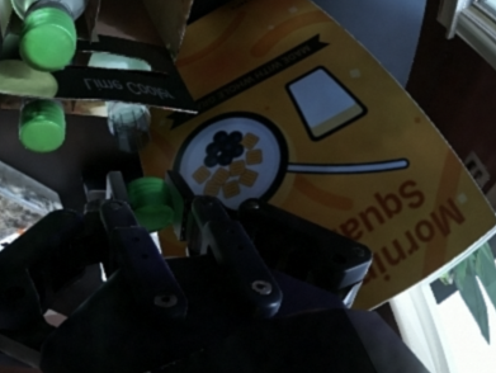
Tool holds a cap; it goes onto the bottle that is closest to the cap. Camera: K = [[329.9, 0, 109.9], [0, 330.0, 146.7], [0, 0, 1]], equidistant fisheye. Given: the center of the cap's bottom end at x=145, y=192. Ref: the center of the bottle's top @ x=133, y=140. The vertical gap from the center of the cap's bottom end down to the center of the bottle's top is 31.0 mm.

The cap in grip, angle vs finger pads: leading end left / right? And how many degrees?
1° left

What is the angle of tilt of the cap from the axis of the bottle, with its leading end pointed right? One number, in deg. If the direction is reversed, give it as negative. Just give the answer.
1

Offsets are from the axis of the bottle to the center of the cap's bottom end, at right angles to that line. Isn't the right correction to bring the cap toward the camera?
Yes

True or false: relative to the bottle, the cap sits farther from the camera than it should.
True

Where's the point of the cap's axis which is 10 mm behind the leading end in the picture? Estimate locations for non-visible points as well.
x=148, y=208

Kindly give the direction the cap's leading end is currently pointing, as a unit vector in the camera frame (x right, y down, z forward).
[-0.08, -0.67, 0.74]

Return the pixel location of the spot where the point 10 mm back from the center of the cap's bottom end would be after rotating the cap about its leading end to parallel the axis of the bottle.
x=148, y=209

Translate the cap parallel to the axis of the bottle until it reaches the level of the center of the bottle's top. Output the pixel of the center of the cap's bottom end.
x=135, y=148
